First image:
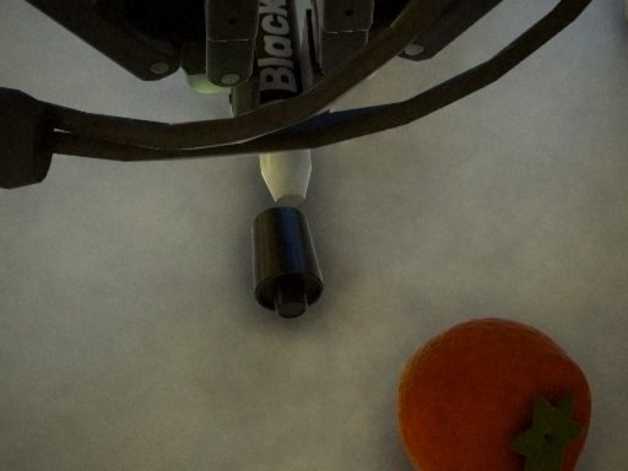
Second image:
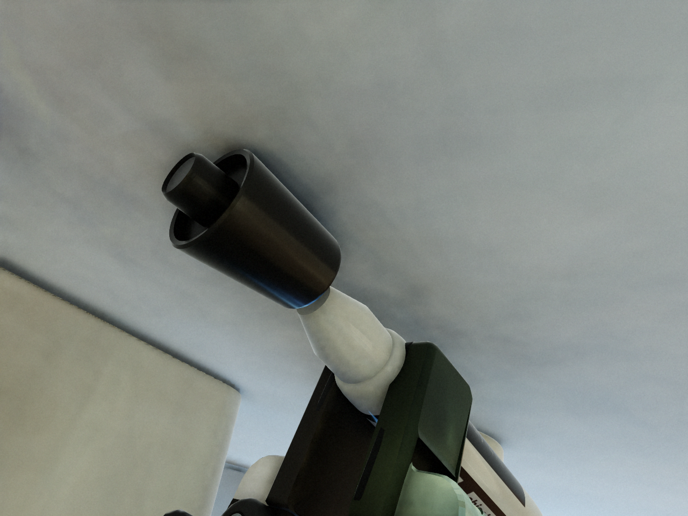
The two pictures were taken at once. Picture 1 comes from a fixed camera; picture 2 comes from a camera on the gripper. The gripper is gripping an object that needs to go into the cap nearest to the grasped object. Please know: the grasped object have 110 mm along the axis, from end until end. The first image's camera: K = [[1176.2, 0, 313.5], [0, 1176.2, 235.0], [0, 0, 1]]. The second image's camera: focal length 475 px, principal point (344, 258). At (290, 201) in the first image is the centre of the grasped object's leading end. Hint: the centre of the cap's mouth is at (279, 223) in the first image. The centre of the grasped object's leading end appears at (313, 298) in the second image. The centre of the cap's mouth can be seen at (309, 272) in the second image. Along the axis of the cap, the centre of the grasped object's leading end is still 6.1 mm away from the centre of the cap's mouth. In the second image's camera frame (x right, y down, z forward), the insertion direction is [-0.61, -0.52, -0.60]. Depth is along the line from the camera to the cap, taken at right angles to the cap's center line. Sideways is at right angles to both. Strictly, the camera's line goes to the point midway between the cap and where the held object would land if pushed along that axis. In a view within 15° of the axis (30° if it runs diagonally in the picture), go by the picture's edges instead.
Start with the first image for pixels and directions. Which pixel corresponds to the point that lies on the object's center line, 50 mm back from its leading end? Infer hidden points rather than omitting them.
(272, 52)
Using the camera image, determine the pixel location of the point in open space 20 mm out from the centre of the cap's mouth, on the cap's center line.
(271, 169)
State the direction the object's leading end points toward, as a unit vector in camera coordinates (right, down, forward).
[0.12, 0.90, -0.42]
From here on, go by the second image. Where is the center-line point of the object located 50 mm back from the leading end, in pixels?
(429, 428)
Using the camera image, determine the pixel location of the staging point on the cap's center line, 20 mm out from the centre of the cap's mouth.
(371, 319)
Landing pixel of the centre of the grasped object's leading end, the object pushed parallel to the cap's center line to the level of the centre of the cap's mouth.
(291, 283)
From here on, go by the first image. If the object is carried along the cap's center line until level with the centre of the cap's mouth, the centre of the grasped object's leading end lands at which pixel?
(292, 218)
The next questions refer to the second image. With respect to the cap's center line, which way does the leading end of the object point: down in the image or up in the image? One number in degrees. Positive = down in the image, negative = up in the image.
-11
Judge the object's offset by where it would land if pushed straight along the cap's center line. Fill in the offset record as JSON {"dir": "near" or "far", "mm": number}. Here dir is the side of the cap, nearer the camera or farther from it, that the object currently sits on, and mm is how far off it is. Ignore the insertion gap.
{"dir": "far", "mm": 2.3}
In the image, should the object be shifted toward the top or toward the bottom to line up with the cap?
Toward the top
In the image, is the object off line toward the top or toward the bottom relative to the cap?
Toward the bottom
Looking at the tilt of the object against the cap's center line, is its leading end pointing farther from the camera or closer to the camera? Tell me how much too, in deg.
Farther, 6 deg
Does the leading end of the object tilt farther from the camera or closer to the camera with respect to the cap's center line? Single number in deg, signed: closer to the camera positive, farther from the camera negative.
-6
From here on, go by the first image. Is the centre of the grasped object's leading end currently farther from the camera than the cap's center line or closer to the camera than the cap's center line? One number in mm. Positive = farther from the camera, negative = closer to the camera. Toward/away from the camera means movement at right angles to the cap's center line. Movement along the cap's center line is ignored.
-1.5
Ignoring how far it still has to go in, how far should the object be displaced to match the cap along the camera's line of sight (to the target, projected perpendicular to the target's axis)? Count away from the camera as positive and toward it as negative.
+1.5 mm
